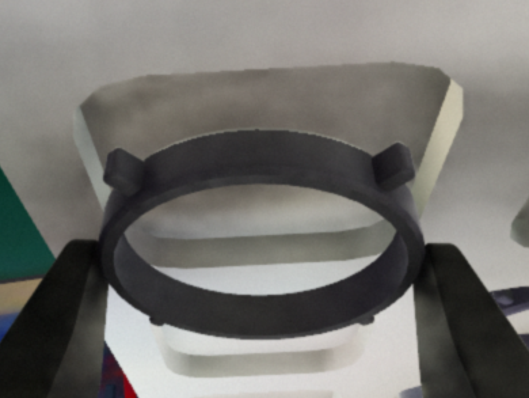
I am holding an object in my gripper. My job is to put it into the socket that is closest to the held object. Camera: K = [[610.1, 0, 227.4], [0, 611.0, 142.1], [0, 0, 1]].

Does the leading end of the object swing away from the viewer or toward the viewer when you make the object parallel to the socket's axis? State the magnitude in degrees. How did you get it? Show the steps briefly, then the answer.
Leading end at [258, 229]
10 mm back along its center line: [259, 289]
If it were straight, that would be at [263, 291]
The difference has a component of 2.3 px toward the viewer
At about 2.95 px/mm, that's 2.3 / 2.95 = 0.8 mm
Its rear end leans asin(0.8 / 10) = 5° that way, so its leading end points away from the viewer
=> Toward, 5°
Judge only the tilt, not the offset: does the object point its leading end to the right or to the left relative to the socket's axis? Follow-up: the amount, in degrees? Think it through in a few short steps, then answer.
Leading end at [258, 229]
10 mm back along its center line: [259, 289]
If it were straight, that would be at [263, 291]
The difference has a component of 3.6 px to the left
At about 7.09 px/mm, that's 3.6 / 7.09 = 0.5 mm
Its rear end leans asin(0.5 / 10) = 3° that way, so its leading end points to the right
=> Right, 3°
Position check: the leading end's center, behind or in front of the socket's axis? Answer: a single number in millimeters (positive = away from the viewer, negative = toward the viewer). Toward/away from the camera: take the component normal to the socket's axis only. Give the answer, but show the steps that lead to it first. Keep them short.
Leading end at [258, 229], socket at [266, 187]
Gap along the axis ≈ 5.5 mm
Pushed straight in, it lands at [256, 198]
Its miss has a component of 10.1 px away from the viewer
Scale that way ≈ 3.5 px/mm
Offset = 10.1 / 3.5 = 2.9 mm
=> 2.9
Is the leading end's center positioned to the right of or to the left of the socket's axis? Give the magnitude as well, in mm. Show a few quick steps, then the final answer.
Leading end at [258, 229], socket at [266, 187]
Gap along the axis ≈ 5.5 mm
Pushed straight in, it lands at [256, 198]
Its miss has a component of 10.7 px to the left
Scale that way ≈ 6.45 px/mm
Offset = 10.7 / 6.45 = 1.7 mm
=> Left, 1.7 mm
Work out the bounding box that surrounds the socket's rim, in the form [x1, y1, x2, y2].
[49, 53, 489, 272]
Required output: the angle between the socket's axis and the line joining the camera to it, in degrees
57°
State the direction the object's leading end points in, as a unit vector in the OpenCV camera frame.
[0.02, -0.75, 0.67]
